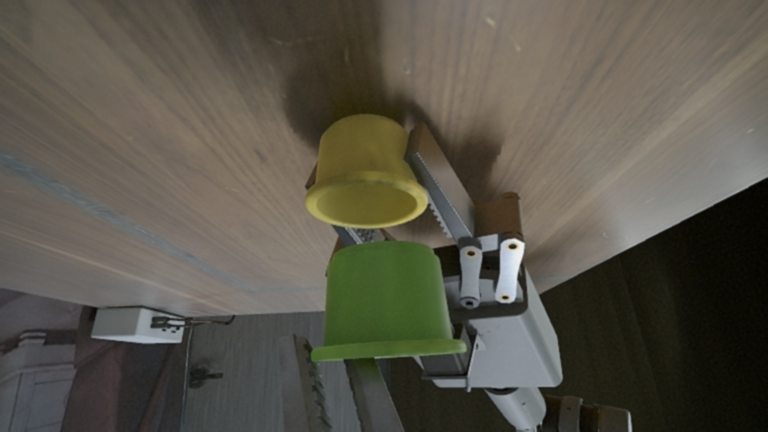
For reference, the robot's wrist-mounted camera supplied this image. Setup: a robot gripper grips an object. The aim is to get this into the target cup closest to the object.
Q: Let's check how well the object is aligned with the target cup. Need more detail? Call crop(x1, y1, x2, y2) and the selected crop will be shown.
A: crop(230, 22, 640, 432)
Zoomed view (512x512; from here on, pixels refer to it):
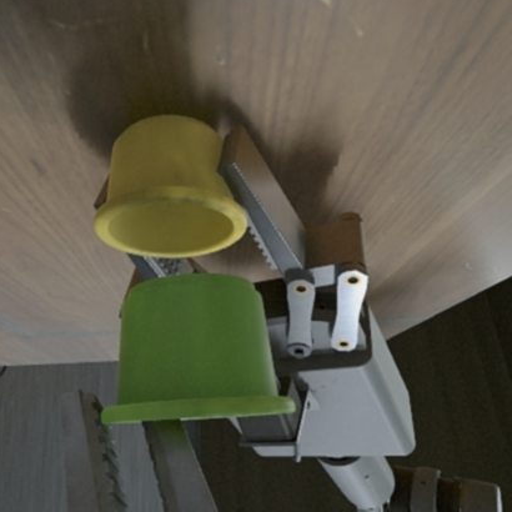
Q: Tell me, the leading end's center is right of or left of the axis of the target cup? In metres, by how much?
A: 0.006 m right
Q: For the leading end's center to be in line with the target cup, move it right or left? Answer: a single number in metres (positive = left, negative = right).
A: 0.006
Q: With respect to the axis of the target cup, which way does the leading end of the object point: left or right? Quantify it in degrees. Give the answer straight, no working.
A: 0.8 deg left
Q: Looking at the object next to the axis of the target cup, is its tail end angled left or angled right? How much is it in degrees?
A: 0.8 deg right
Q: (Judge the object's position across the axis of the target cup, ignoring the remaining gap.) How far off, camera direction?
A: 25 mm too close to the camera.
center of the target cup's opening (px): [170, 231]
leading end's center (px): [191, 291]
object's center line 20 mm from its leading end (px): [195, 362]
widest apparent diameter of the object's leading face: 127 px
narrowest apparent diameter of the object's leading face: 33 px
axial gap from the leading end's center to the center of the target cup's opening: 0.030 m
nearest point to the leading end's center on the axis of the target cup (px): [172, 313]
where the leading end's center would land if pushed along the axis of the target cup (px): [187, 199]
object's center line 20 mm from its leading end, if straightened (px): [194, 362]
